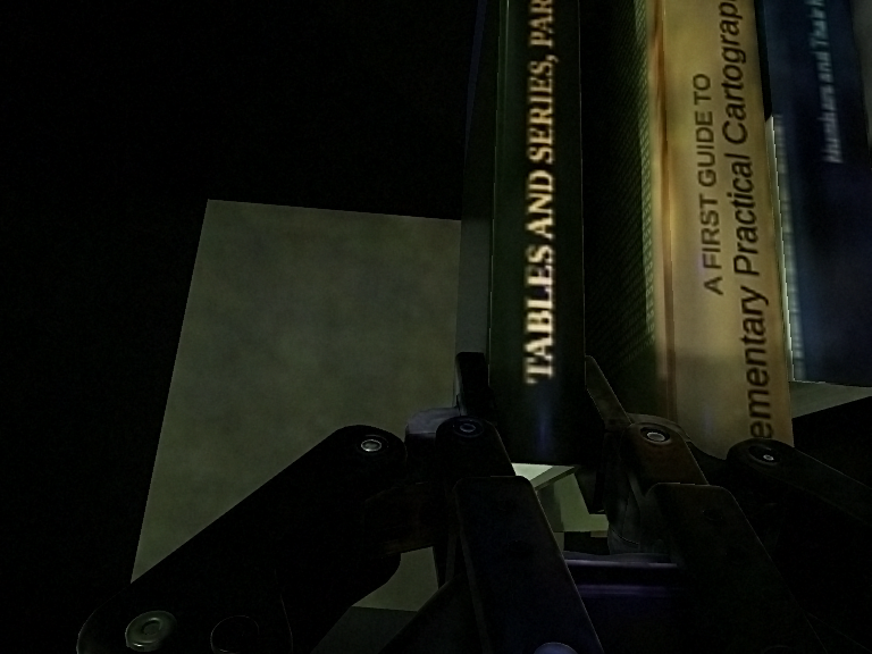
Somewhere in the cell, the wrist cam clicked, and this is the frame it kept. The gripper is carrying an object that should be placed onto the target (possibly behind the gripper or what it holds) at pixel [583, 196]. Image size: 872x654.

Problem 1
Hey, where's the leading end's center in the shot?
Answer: (528, 191)
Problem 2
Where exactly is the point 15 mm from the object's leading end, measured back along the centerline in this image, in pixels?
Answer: (489, 189)
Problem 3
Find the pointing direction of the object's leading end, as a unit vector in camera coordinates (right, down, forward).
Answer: [1.00, 0.06, 0.01]
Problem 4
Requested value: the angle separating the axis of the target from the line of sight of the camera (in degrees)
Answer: 78 degrees
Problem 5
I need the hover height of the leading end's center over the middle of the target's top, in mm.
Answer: 20.6 mm
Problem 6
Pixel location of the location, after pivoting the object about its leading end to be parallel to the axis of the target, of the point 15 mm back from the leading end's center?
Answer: (489, 188)
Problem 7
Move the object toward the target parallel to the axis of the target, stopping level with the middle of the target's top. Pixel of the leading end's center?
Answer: (580, 196)
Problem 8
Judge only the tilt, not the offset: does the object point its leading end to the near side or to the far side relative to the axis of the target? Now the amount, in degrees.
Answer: 0 degrees
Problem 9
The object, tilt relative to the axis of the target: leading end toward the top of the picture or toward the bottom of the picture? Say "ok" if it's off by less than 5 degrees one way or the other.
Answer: ok
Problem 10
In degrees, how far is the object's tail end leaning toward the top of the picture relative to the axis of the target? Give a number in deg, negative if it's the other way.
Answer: -1
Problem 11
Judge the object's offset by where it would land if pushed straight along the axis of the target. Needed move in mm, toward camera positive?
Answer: 6.6 mm
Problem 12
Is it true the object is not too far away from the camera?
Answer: No
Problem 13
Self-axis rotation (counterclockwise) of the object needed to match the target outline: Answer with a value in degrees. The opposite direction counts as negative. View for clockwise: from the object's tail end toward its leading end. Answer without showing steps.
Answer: -1
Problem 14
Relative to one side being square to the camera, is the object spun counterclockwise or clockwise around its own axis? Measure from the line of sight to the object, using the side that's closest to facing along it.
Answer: counterclockwise
